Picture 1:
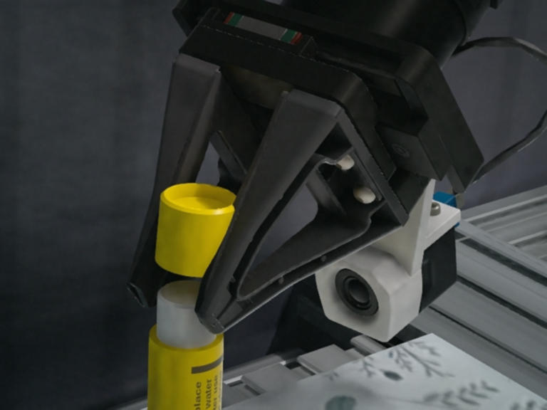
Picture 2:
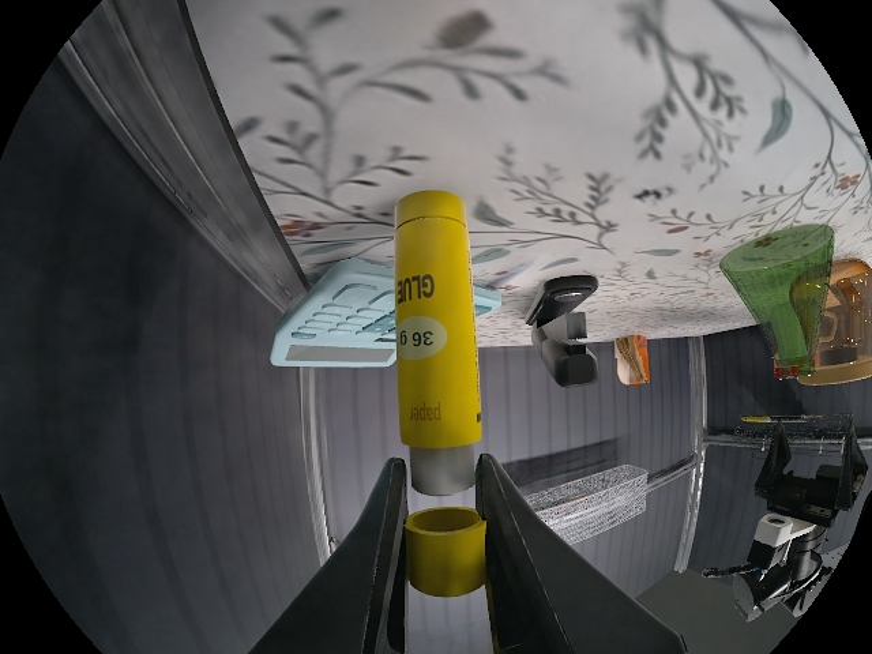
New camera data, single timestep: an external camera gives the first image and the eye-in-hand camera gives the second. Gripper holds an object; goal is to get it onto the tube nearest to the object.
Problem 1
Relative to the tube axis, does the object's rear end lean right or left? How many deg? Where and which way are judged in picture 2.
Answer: right, 1 degree
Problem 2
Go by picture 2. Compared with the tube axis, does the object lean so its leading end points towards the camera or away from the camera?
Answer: away
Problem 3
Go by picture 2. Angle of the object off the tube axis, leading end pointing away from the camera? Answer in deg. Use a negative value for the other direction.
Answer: 4
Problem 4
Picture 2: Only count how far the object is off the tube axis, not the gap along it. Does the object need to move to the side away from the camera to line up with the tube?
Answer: Yes
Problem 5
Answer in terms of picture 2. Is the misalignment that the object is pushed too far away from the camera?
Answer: No
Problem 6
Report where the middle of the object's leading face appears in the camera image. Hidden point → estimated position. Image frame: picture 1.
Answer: [194, 261]
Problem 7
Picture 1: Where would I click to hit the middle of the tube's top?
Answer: [187, 292]
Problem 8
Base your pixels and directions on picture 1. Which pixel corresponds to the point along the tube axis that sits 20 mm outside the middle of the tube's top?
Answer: [189, 236]
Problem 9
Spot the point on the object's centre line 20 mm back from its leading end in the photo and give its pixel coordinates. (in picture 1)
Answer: [200, 203]
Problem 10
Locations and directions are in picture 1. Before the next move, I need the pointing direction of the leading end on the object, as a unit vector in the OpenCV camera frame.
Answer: [-0.10, 0.93, 0.36]
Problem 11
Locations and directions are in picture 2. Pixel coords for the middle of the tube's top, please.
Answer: [443, 486]
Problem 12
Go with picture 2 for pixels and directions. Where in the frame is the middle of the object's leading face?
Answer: [445, 519]
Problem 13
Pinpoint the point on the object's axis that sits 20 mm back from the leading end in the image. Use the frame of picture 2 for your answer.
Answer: [448, 572]
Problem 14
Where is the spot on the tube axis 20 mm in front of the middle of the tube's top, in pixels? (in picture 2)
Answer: [446, 541]
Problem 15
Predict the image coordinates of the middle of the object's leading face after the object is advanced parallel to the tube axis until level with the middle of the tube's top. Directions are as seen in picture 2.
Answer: [443, 489]
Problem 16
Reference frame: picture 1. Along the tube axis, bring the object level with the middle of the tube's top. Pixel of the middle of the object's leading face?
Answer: [193, 289]
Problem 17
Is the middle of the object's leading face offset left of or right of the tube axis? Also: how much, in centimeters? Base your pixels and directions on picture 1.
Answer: right, 0.19 cm
